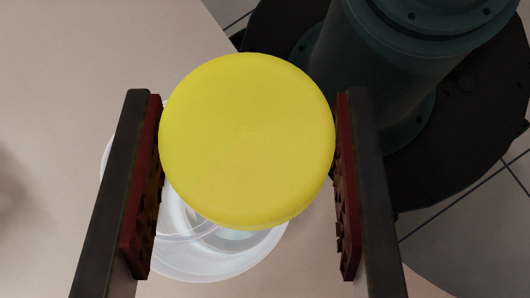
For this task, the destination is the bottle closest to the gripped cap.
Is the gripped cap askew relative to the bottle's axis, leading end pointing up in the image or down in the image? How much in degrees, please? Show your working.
Leading end at [249, 149]
10 mm back along its center line: [247, 140]
If it were straight, that would be at [247, 144]
The difference has a component of 3.4 px up in the image
At about 4.27 px/mm, that's 3.4 / 4.27 = 0.8 mm
Its rear end leans asin(0.8 / 10) = 5° that way, so its leading end points down in the image
So: 5° down
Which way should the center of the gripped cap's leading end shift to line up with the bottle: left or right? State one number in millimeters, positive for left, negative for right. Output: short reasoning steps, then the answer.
Leading end at [249, 149], bottle at [169, 172]
Gap along the axis ≈ 7.6 mm
Pushed straight on, it lands at [250, 153]
Its miss has a component of 81.4 px right
Scale that way ≈ 3.76 px/mm
Offset = 81.4 / 3.76 = 21.6 mm
So: +21.6
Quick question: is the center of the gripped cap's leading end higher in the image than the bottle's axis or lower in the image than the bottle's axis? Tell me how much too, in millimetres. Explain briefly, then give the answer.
Leading end at [249, 149], bottle at [169, 172]
Gap along the axis ≈ 7.6 mm
Pushed straight on, it lands at [250, 153]
Its miss has a component of 19.1 px up in the image
Scale that way ≈ 3.75 px/mm
Offset = 19.1 / 3.75 = 5.1 mm
So: 5.1 mm higher
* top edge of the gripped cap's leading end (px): [250, 73]
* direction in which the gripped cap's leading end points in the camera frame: [0.02, 0.21, 0.98]
